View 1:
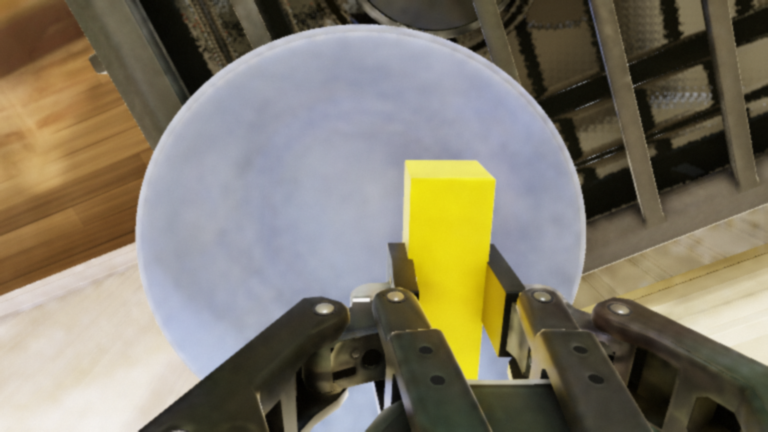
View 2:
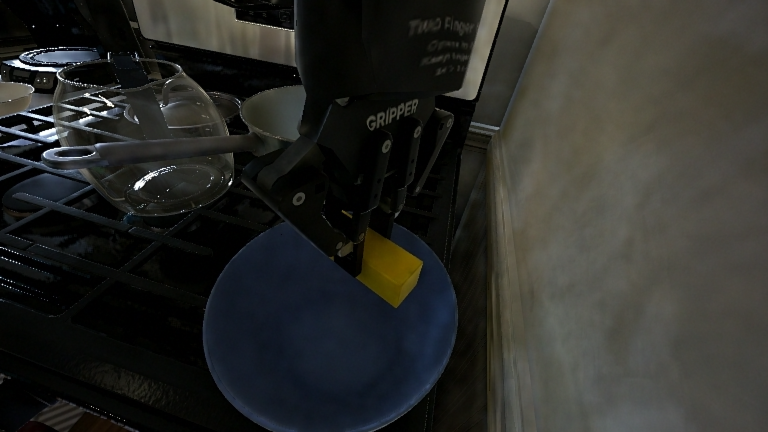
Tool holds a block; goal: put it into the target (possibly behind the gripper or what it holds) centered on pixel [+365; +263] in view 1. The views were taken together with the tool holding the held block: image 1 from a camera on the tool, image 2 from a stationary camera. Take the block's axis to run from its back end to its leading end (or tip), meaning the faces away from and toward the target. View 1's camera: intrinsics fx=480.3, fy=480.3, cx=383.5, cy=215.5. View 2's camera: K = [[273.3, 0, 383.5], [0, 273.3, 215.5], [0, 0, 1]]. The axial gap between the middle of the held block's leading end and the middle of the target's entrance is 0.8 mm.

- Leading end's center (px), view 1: (435, 264)
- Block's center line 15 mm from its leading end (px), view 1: (441, 281)
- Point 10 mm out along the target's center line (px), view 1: (365, 275)
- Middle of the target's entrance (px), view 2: (339, 288)
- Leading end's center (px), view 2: (364, 265)
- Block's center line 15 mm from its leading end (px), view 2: (365, 252)
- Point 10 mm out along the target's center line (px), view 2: (339, 279)
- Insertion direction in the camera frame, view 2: [-0.11, 0.75, 0.65]
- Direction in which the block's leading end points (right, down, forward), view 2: [-0.10, 0.74, 0.67]
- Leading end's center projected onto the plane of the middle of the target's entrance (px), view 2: (364, 266)
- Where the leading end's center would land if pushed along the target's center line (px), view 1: (435, 263)
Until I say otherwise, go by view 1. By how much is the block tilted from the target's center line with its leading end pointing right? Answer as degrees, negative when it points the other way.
1.2
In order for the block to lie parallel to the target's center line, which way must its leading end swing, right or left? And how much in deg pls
1.2° left
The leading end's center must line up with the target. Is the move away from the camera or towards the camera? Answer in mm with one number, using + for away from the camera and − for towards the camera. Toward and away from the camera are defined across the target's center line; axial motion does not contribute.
-5.3
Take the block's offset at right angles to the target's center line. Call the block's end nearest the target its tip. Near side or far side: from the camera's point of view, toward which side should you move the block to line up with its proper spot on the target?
Near side
